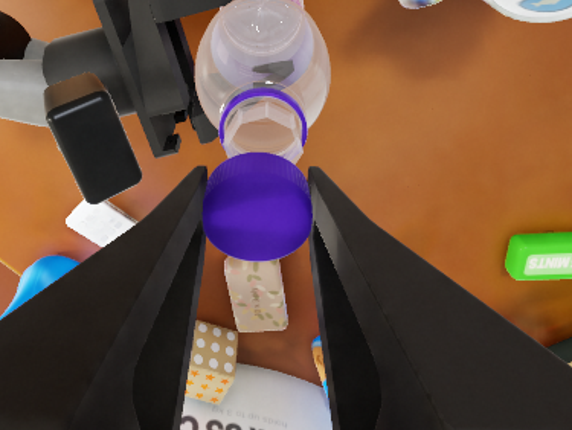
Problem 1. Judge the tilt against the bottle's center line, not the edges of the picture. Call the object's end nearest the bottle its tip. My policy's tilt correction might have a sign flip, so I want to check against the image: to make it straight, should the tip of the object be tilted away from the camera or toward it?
The tip should be tilted away from the camera.
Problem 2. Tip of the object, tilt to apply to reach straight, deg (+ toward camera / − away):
-3°
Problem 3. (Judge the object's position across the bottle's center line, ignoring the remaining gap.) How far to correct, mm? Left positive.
-1.7 mm
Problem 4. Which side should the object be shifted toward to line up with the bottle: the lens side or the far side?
the lens side
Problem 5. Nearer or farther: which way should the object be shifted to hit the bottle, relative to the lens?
Nearer
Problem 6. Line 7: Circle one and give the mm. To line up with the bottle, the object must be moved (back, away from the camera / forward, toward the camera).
Forward, toward the camera, 8.0 mm
